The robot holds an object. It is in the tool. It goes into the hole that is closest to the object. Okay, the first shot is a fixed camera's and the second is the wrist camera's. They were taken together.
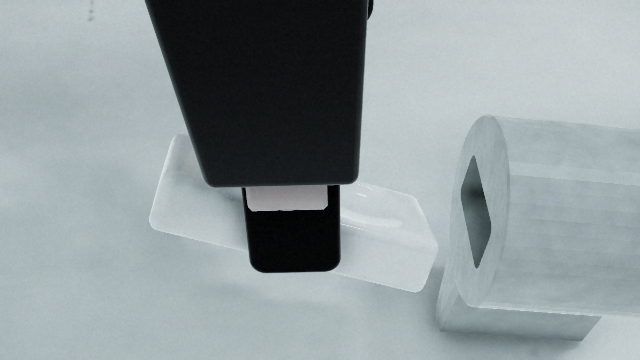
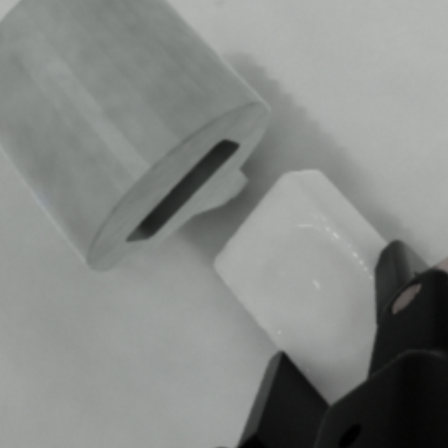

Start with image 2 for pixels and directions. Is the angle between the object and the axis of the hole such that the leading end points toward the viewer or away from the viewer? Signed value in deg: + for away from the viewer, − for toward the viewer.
12
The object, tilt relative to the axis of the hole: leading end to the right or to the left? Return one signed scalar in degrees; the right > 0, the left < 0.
3
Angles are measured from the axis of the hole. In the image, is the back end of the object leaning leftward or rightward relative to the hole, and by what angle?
Leftward, 3°
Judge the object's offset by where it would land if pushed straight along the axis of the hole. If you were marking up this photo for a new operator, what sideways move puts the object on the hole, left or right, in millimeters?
Left, 9.4 mm
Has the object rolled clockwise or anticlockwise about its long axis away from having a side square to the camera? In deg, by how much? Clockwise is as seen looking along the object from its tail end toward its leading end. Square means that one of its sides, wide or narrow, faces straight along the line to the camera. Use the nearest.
29° anticlockwise
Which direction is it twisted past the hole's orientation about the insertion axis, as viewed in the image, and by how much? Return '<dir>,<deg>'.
counterclockwise,19
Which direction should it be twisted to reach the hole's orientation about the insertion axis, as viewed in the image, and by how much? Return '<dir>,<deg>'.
clockwise,19
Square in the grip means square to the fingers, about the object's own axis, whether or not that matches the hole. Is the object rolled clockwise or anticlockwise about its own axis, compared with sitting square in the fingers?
Anticlockwise
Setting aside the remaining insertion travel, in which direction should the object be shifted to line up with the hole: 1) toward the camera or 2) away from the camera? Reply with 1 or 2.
1
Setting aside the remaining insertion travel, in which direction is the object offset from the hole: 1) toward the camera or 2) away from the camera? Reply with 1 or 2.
2
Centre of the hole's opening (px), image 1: (474, 209)
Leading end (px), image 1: (420, 243)
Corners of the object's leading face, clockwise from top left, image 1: (419, 196), (444, 248), (422, 296), (400, 240)
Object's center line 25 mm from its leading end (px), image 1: (333, 221)
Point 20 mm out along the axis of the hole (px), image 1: (402, 203)
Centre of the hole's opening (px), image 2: (183, 192)
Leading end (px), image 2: (261, 213)
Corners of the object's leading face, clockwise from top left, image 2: (282, 166), (317, 165), (244, 252), (206, 262)
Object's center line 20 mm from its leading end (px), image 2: (319, 282)
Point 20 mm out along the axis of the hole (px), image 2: (245, 261)
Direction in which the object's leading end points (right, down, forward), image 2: [-0.66, -0.70, 0.29]
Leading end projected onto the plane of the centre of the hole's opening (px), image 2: (217, 167)
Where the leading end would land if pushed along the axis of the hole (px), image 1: (473, 248)
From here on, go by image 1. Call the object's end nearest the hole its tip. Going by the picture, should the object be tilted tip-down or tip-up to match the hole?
tip-up
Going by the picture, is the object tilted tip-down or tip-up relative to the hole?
tip-down
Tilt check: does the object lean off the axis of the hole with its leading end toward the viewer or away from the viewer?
Away
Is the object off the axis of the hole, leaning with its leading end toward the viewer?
No
